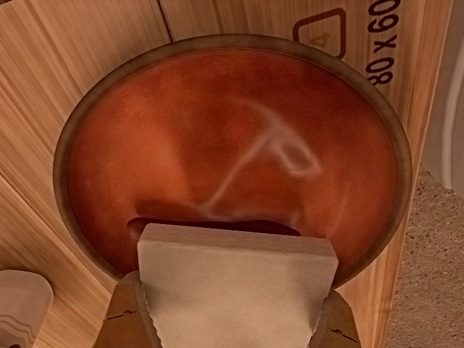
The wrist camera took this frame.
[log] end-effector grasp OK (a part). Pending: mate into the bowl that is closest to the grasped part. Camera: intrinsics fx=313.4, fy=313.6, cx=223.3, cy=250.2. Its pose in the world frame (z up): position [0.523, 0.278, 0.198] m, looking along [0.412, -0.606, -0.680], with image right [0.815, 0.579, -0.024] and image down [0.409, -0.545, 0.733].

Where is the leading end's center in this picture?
(232, 287)
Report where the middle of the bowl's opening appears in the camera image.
(229, 228)
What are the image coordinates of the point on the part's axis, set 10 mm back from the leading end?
(232, 299)
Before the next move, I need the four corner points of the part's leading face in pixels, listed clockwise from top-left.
(146, 220), (333, 238), (300, 339), (153, 326)
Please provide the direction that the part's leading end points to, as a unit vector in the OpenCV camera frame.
[0.04, -0.56, 0.82]
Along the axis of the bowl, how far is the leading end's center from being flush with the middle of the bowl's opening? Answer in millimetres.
36 mm
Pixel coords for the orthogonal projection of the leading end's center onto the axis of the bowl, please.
(228, 273)
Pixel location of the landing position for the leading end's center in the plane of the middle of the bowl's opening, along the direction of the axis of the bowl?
(233, 242)
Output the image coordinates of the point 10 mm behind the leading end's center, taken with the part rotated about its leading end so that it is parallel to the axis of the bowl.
(232, 302)
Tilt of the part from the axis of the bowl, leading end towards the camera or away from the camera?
Away
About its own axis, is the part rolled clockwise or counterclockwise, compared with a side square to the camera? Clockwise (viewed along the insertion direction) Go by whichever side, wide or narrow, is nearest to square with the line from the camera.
Clockwise
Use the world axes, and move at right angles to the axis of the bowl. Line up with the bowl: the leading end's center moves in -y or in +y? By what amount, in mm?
9 mm +y
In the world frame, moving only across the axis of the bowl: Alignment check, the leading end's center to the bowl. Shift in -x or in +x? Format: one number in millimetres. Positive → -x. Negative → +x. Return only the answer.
9
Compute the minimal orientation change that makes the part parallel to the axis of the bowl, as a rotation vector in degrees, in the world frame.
[10, 8, 0]
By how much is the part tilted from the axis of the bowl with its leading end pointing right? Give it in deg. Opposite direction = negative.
1
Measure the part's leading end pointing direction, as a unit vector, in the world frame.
[0.14, -0.17, -0.98]
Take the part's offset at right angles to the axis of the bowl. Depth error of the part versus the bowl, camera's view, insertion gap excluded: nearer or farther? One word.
farther
